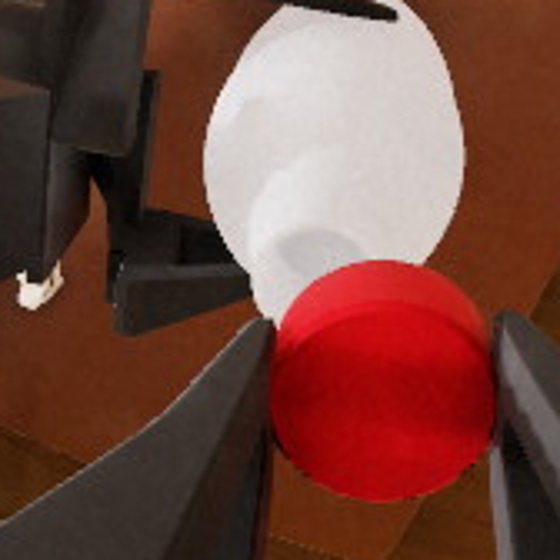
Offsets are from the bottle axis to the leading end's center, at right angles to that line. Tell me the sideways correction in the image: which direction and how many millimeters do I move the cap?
Left, 11.2 mm
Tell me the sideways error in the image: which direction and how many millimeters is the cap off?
Right, 11.2 mm
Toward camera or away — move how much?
4.5 mm away from the camera.
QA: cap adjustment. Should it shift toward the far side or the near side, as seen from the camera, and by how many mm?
Far side, 4.5 mm
